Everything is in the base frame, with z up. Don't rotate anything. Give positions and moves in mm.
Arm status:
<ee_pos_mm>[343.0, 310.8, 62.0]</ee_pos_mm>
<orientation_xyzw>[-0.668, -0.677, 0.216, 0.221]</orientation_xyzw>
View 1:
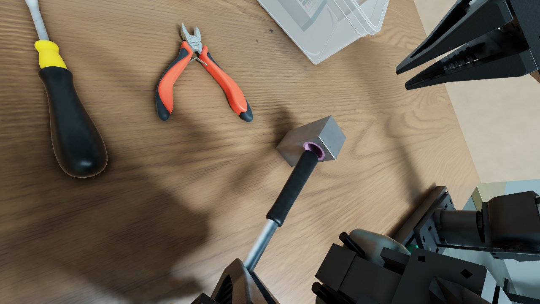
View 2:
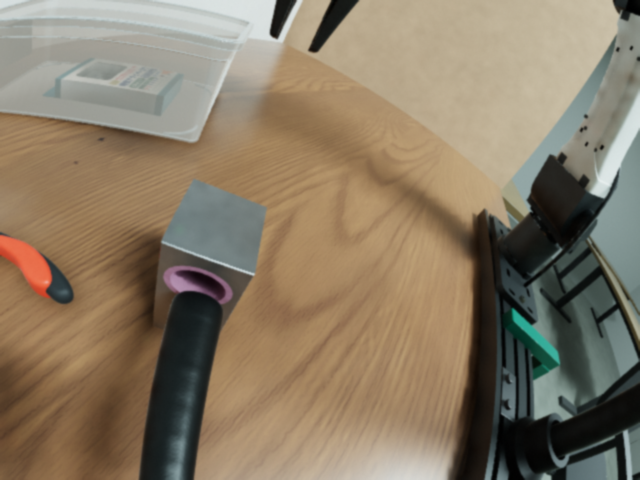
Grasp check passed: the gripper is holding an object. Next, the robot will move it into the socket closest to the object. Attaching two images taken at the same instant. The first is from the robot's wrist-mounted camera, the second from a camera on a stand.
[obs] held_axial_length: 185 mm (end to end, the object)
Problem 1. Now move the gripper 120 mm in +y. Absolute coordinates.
[343.0, 430.8, 62.0]
